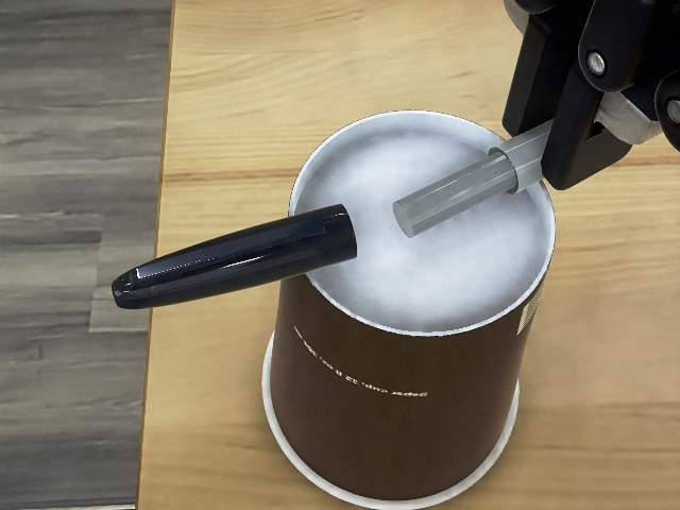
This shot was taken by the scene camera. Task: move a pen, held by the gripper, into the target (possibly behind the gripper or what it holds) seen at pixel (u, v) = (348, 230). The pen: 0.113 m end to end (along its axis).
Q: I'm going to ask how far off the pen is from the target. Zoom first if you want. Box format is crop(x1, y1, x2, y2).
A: crop(300, 80, 580, 360)
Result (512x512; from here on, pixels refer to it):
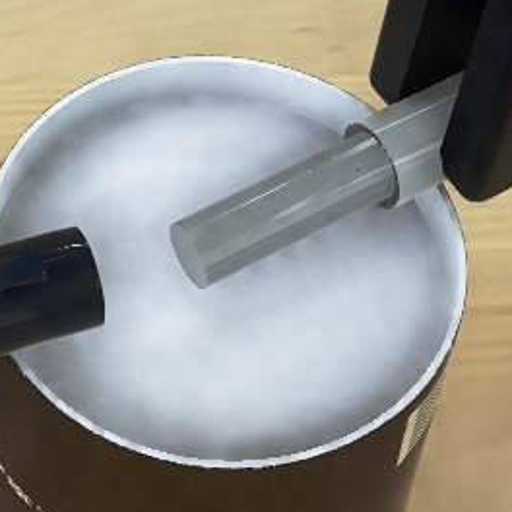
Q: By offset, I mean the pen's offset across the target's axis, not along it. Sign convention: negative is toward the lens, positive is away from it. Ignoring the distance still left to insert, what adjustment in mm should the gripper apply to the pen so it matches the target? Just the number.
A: -3
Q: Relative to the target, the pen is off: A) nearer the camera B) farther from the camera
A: B
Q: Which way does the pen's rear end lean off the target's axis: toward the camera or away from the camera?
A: away
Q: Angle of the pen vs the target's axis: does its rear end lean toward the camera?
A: no
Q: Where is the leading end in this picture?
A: [188, 256]
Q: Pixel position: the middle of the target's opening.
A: [89, 275]
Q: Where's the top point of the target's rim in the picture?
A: [78, 233]
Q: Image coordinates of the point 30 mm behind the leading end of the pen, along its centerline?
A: [393, 155]
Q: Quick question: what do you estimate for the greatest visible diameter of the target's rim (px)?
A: 87 px
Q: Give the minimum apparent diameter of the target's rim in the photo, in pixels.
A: 16 px
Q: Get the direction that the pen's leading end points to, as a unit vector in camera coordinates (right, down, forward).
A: [-0.88, 0.43, -0.20]
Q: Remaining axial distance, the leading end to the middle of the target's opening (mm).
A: 13 mm
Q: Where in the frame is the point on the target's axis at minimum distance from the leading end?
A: [191, 247]
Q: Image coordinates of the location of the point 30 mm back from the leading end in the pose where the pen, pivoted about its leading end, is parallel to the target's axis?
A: [413, 194]
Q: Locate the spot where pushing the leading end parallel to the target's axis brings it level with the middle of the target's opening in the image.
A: [87, 284]
